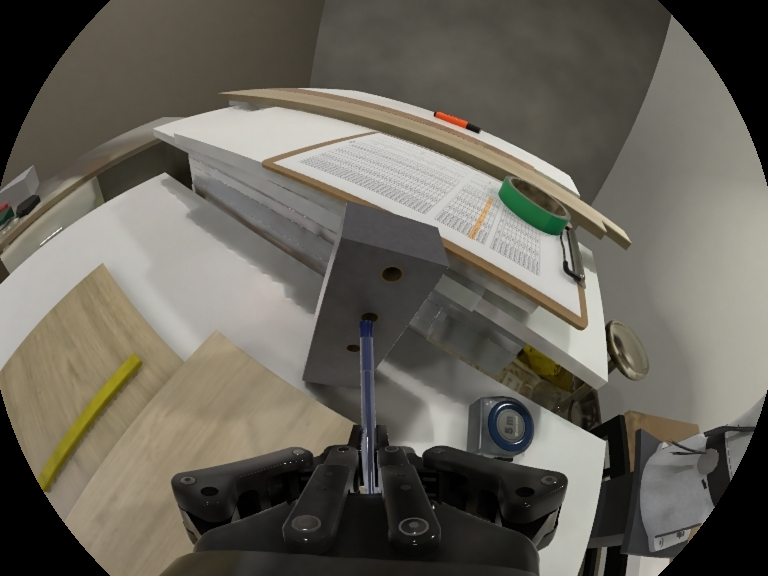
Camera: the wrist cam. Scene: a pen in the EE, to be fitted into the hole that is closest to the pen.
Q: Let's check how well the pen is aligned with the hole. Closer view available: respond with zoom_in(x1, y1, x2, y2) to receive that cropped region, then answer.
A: zoom_in(310, 300, 410, 400)
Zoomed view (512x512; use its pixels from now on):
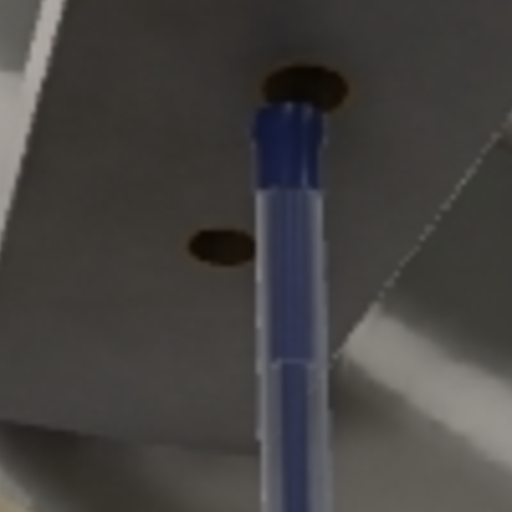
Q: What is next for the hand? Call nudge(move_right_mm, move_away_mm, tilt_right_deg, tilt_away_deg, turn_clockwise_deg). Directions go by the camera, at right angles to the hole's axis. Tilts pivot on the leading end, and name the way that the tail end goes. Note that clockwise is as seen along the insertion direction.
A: nudge(2.0, 2.3, -2, -16, 0)
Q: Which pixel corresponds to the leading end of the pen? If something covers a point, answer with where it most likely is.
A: x=287, y=116
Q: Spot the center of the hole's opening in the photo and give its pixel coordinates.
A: x=305, y=90
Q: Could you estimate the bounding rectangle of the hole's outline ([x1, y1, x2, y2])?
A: [261, 64, 348, 115]
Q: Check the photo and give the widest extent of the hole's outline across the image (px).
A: 86
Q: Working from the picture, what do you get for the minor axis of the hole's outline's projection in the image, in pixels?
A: 51
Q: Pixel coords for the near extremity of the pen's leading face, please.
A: x=288, y=102
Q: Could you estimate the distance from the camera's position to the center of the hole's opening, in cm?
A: 17.3 cm
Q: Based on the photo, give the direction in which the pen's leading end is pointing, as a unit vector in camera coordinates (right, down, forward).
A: [-0.04, -0.88, 0.47]
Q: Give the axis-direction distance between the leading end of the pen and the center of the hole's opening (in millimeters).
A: 5.7
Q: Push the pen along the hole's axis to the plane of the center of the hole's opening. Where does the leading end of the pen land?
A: x=288, y=79
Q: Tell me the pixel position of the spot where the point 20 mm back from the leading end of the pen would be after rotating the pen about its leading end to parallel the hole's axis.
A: x=285, y=260
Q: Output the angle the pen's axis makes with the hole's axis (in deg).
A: 16
